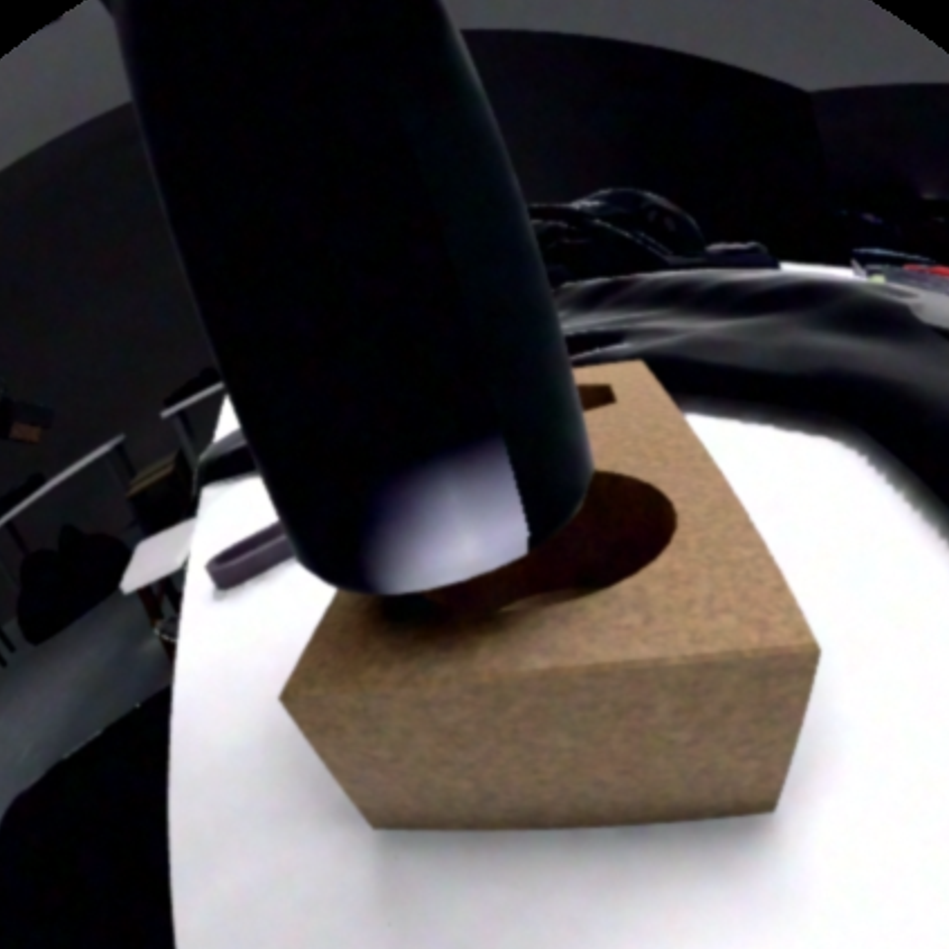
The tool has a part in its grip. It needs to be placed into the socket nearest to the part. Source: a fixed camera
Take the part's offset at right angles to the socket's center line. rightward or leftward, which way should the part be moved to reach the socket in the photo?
rightward

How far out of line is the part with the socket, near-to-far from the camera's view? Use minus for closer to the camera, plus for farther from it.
-7.0 mm

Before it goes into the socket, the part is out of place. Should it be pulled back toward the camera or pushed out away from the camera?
Pushed out
